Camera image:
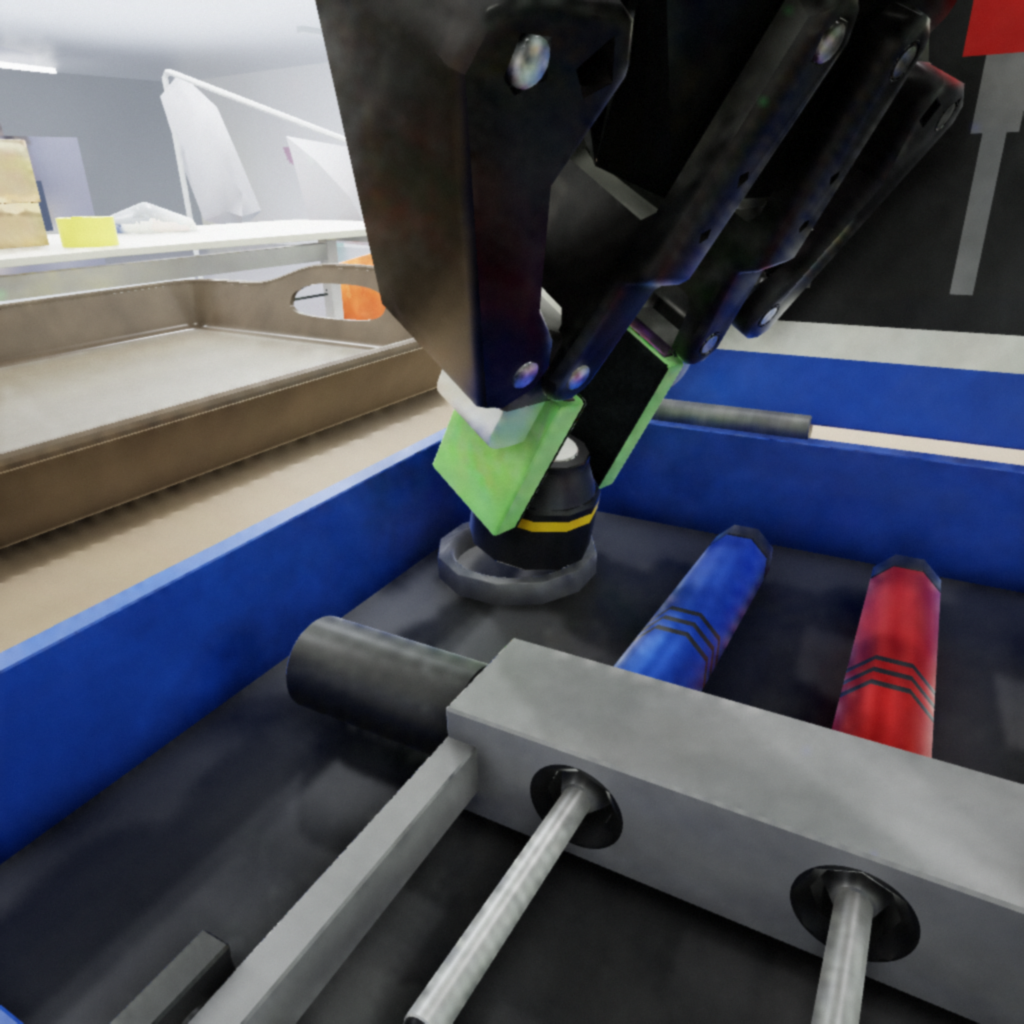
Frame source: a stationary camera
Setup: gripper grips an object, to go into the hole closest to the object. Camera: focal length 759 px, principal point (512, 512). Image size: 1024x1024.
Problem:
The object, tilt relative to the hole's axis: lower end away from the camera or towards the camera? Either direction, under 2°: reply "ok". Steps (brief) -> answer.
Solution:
Lower end at (528, 537)
10 mm back along its center line: (535, 501)
If it were straight, that would be at (528, 498)
The difference has a component of 2.3 px towards the camera
At about 1.69 px/mm, that's 2.3 / 1.69 = 1.4 mm
Its upper end leans asin(1.4 / 10) = 8° that way, so its lower end points away from the camera
Answer: away
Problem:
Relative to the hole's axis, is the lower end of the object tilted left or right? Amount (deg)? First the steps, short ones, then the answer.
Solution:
Lower end at (528, 537)
10 mm back along its center line: (535, 501)
If it were straight, that would be at (528, 498)
The difference has a component of 6.6 px right
At about 4.3 px/mm, that's 6.6 / 4.3 = 1.5 mm
Its upper end leans asin(1.5 / 10) = 9° that way, so its lower end points left
Answer: 9° left
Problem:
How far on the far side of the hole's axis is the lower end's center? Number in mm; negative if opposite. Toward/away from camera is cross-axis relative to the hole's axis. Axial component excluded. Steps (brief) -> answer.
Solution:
Lower end at (528, 537), hole at (516, 545)
Gap along the axis ≈ 3.7 mm
Pushed straight in, it lands at (529, 550)
Its miss has a component of 5.7 px towards the camera
Scale that way ≈ 1.86 px/mm
Offset = 5.7 / 1.86 = 3.1 mm
Answer: -3.1
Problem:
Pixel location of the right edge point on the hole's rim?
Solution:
(581, 544)
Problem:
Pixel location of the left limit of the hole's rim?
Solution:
(451, 546)
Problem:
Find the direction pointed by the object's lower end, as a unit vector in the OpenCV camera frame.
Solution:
[-0.13, 0.84, 0.53]
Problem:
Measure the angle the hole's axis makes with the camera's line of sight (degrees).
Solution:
63
